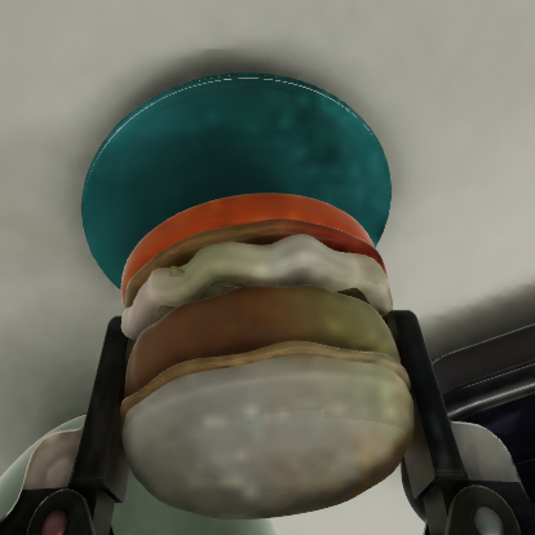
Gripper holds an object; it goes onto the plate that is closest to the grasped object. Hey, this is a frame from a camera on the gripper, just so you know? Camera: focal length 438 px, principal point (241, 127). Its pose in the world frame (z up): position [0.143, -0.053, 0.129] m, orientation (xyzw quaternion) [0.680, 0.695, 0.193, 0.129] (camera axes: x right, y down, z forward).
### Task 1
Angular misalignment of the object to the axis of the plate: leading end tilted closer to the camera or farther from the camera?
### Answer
Closer

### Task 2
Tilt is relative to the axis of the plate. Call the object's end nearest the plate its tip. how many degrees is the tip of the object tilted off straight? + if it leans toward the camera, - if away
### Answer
+14°

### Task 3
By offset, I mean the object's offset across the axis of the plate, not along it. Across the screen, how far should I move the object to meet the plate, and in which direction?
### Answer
0.7 mm to the left

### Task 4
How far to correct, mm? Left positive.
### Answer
0.7 mm

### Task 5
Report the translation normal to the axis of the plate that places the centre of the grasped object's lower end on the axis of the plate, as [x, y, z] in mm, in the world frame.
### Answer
[-9.6, -2.1, 0.0]

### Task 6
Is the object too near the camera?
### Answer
No

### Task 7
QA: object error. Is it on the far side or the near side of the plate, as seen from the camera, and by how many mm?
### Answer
Far side, 9.8 mm

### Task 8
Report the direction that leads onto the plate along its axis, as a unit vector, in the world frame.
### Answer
[0.00, 0.00, -1.00]

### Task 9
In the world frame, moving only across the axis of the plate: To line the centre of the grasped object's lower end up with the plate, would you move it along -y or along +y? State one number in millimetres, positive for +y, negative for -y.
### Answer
-2.1
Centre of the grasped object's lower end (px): (249, 267)
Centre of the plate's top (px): (240, 220)
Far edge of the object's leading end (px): (256, 321)
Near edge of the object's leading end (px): (238, 190)
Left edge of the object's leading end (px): (131, 283)
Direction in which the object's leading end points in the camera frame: [-0.10, -0.65, 0.75]
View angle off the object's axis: 59°
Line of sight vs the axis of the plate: 39°
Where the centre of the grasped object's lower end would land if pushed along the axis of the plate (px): (245, 243)
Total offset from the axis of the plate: 9.9 mm
